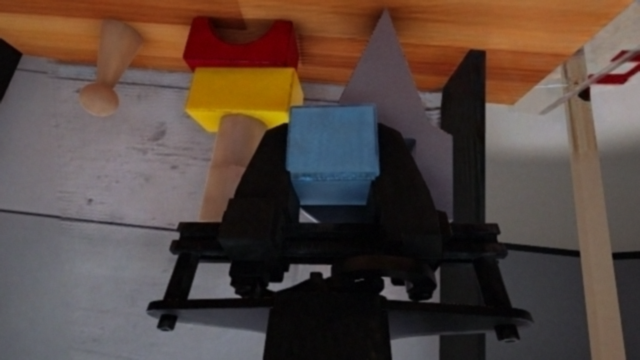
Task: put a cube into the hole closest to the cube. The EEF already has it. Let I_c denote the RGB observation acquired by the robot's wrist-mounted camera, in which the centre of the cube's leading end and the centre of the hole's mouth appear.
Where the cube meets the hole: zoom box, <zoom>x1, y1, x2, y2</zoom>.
<zoom>190, 0, 480, 290</zoom>
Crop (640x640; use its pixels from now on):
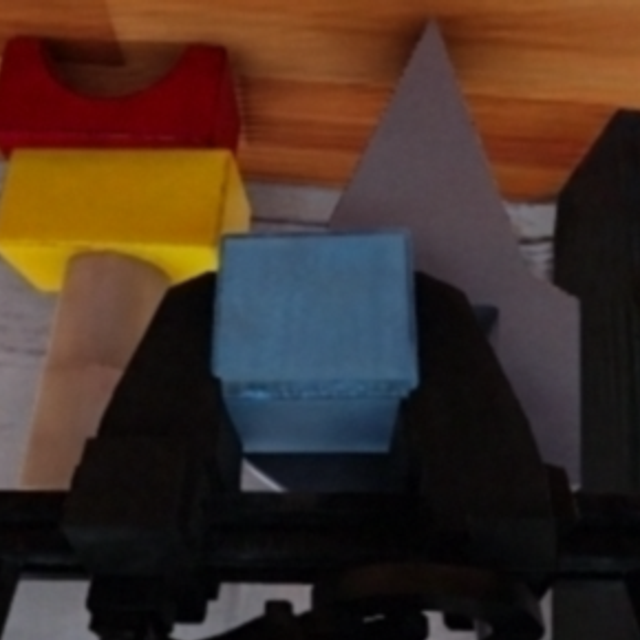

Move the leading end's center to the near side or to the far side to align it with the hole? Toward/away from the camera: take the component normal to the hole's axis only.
Far side

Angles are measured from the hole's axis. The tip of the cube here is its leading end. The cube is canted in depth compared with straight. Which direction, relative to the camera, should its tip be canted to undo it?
Away from the camera

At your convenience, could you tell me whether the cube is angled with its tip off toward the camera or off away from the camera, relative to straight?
Toward

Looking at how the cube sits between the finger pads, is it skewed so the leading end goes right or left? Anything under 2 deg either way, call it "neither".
neither

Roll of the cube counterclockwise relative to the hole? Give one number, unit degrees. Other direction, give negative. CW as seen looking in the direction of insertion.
6.0

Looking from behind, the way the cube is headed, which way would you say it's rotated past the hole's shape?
Counterclockwise.

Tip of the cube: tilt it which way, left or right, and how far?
5.1° to the right

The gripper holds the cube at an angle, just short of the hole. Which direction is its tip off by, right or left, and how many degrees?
Left, 5.1 degrees
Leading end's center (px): (319, 382)
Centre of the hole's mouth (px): (407, 378)
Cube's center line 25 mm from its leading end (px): (314, 320)
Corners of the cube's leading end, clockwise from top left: (244, 317), (396, 314), (402, 454), (237, 454)
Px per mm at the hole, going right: 5.1
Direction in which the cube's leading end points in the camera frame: [0.08, 0.37, 0.93]
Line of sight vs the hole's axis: 18.6 deg
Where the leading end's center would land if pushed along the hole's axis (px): (323, 394)
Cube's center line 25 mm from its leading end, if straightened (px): (301, 332)
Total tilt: 6.4 deg
